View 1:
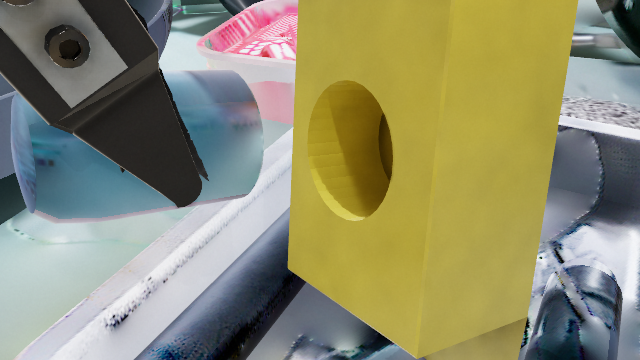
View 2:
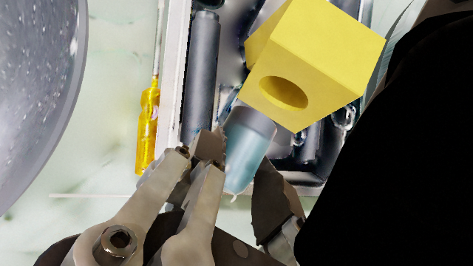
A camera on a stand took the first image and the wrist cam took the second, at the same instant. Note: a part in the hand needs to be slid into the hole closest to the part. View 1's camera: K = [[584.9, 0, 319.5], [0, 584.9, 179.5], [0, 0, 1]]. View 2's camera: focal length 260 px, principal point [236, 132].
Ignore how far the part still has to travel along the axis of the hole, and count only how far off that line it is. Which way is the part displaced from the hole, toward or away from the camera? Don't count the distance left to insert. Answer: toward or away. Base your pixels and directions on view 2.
toward
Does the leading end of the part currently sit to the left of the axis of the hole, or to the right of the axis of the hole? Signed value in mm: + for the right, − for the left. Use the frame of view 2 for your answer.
-7.4
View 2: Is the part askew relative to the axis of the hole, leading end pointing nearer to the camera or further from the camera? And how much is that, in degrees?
Nearer, 1°
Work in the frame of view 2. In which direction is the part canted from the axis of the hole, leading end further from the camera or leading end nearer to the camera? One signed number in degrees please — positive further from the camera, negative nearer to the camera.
-1
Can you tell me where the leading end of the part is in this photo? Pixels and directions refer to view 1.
[232, 134]
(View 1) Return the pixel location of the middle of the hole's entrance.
[346, 151]
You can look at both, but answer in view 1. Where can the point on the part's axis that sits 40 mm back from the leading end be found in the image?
[48, 152]
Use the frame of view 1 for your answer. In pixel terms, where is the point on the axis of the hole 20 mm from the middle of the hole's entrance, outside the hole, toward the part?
[277, 158]
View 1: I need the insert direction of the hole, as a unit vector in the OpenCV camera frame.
[0.82, -0.11, 0.56]
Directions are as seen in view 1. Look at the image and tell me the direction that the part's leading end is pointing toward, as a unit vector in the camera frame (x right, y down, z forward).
[0.81, -0.13, 0.57]
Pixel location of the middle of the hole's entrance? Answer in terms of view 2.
[282, 94]
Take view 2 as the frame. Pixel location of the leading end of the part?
[254, 119]
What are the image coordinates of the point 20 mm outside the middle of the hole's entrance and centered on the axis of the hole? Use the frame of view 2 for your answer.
[269, 119]
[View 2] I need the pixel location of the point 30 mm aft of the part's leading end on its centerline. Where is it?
[230, 162]
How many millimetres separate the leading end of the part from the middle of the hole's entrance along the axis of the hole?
27.4 mm
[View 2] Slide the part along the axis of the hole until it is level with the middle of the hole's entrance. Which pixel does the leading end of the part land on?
[274, 85]
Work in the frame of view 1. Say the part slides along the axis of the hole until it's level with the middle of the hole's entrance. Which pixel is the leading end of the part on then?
[328, 127]
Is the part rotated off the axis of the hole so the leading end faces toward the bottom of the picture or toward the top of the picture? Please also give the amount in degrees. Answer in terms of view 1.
Up, 1°
